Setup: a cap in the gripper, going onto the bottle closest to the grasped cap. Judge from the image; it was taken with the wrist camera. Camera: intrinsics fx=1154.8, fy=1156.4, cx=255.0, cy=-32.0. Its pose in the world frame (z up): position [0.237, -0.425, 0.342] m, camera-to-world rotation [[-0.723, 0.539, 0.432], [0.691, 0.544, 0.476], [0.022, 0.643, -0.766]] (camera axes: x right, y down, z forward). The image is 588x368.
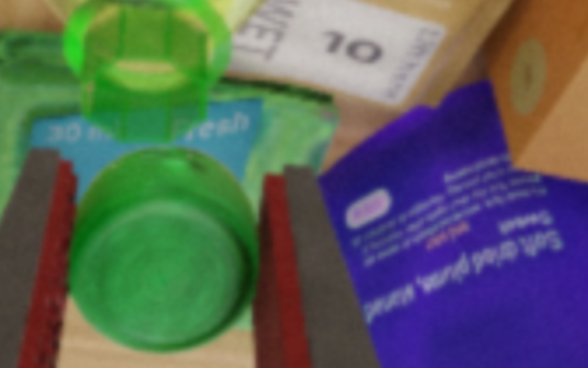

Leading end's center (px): (165, 220)
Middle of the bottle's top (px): (144, 101)
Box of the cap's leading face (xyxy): [79, 144, 249, 292]
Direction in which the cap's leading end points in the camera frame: [-0.06, -0.34, 0.94]
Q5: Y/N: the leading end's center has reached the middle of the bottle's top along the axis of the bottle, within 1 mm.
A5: No
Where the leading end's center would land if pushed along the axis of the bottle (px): (170, 104)
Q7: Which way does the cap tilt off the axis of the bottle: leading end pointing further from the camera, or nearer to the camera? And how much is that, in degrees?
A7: Further, 20 degrees
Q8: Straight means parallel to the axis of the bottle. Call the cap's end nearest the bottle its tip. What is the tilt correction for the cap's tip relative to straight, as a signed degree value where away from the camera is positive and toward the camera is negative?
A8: -20°
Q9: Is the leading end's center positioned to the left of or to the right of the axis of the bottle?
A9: Right
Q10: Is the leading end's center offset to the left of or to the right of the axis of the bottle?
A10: Right
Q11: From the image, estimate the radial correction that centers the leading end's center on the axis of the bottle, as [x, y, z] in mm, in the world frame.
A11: [2.8, -4.0, 0.0]
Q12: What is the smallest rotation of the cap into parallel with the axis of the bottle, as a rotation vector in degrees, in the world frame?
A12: [-13, 16, 0]
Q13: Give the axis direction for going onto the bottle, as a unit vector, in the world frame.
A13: [0.00, 0.00, -1.00]
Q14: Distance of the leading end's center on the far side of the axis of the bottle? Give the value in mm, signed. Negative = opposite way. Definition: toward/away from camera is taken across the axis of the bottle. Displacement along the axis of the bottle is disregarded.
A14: 0
